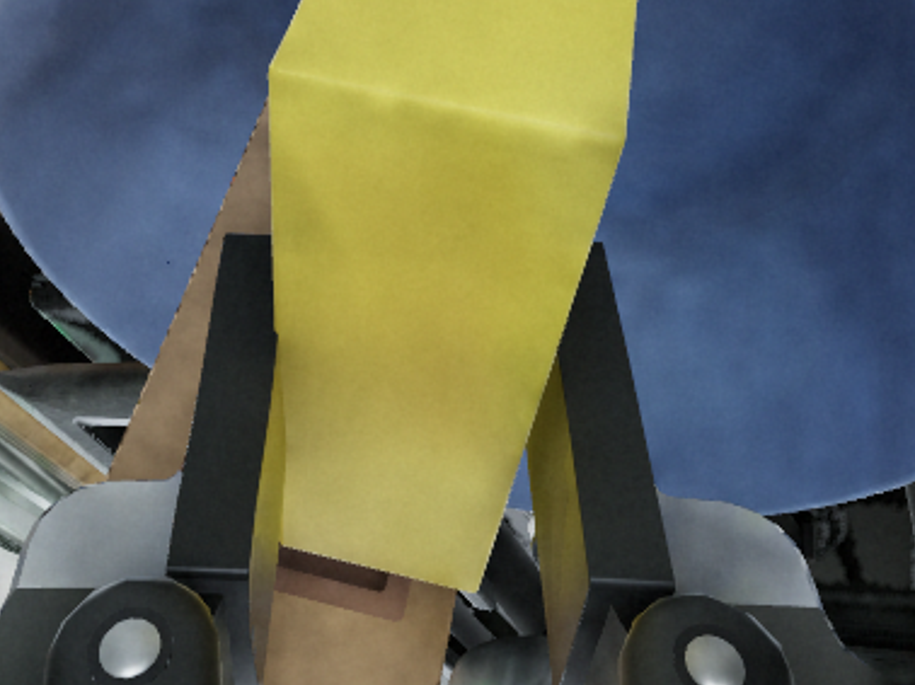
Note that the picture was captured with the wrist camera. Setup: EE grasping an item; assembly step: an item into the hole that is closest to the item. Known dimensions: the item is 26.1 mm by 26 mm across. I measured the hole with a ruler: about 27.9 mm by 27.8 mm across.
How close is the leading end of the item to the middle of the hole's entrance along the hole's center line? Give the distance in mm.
1 mm
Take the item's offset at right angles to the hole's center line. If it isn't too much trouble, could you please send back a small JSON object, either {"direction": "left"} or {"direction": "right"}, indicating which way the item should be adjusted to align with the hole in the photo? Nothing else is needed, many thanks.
{"direction": "left"}
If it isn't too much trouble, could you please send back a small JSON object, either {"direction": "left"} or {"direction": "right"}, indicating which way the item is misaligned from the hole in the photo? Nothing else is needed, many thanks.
{"direction": "right"}
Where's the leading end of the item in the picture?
[398, 478]
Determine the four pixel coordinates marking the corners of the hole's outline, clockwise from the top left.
[244, 355], [427, 398], [384, 593], [177, 540]
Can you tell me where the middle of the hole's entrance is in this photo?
[309, 465]
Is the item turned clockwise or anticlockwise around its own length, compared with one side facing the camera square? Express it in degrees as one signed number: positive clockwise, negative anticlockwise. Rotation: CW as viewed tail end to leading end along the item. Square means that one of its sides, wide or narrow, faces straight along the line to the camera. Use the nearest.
4
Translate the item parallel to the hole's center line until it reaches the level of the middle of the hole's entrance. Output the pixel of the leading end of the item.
[397, 482]
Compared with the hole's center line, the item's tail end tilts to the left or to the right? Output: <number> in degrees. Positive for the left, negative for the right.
0
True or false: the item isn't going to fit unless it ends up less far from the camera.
False
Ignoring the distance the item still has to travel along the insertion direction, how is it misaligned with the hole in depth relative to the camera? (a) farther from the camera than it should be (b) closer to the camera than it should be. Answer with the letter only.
b
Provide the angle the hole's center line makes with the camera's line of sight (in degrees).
23°
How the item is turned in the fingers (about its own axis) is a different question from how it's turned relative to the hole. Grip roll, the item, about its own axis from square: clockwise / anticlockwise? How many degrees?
clockwise, 12°
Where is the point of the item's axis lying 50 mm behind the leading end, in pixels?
[434, 243]
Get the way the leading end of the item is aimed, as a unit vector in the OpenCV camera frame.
[-0.07, 0.70, 0.71]
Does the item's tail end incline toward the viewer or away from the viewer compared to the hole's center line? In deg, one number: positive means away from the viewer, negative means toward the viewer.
5
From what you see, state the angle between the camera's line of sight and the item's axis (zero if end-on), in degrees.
27°
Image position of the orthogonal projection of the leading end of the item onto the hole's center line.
[309, 461]
